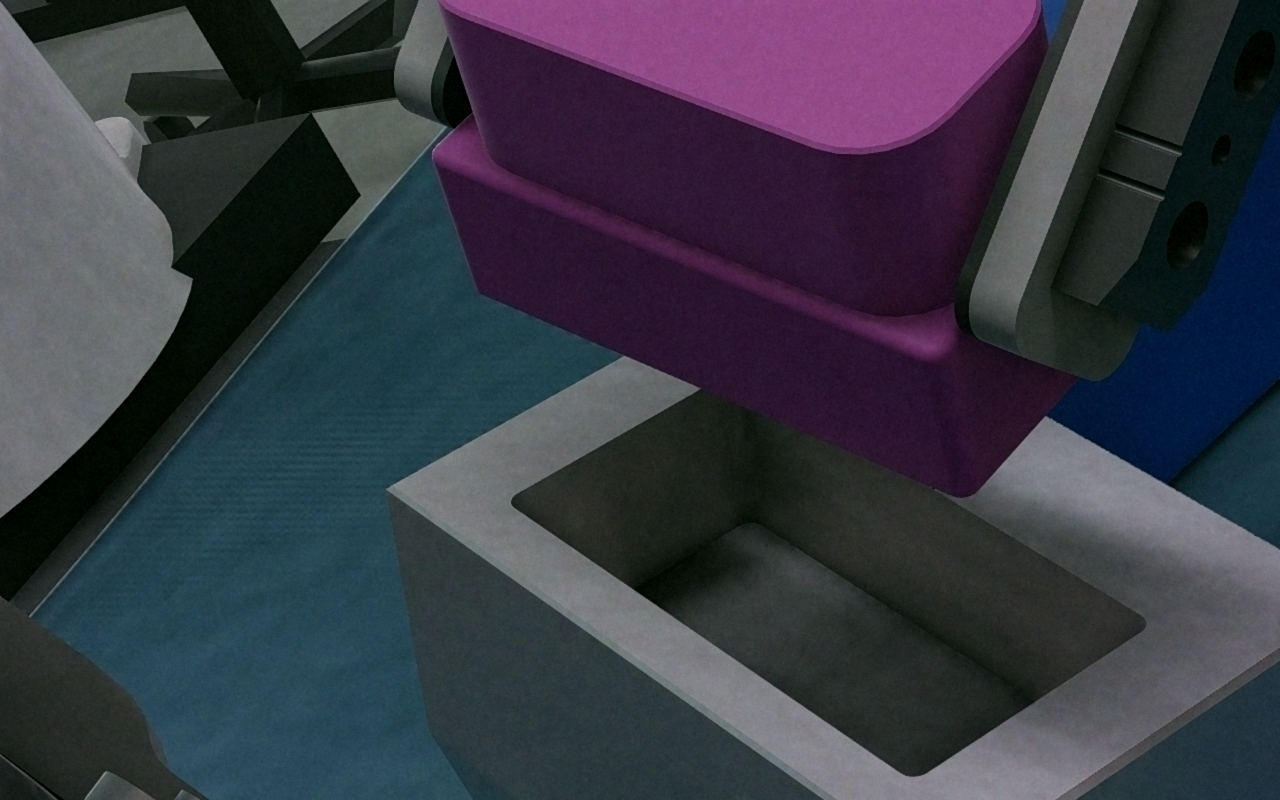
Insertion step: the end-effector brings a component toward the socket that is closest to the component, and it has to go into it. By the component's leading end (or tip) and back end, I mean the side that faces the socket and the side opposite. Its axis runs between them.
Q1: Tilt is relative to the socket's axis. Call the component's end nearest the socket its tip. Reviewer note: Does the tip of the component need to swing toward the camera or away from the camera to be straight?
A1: The tip needs to swing 8.4° toward the camera.
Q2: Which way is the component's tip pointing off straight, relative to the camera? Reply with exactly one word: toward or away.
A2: away
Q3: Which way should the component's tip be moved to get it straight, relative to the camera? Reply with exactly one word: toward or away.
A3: toward
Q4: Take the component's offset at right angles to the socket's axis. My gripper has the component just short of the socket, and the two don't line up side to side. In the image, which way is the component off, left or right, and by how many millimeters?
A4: Right, 1 mm
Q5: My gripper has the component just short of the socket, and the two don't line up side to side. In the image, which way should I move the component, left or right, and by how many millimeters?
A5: Left, 1 mm
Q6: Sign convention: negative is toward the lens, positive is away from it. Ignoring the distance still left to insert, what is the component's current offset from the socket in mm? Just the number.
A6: 1
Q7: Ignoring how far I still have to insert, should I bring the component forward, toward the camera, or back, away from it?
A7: I should bring it forward.
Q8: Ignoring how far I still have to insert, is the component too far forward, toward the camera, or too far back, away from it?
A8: It's too far back.
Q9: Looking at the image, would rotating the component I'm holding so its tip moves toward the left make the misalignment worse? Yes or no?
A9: No
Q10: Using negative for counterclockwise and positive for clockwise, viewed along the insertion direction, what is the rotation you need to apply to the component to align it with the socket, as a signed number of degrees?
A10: +9.6°
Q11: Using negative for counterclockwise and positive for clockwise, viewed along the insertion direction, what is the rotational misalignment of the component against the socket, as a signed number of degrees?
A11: -9.6°
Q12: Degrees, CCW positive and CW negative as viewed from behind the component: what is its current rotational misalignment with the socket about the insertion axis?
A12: 9.6°
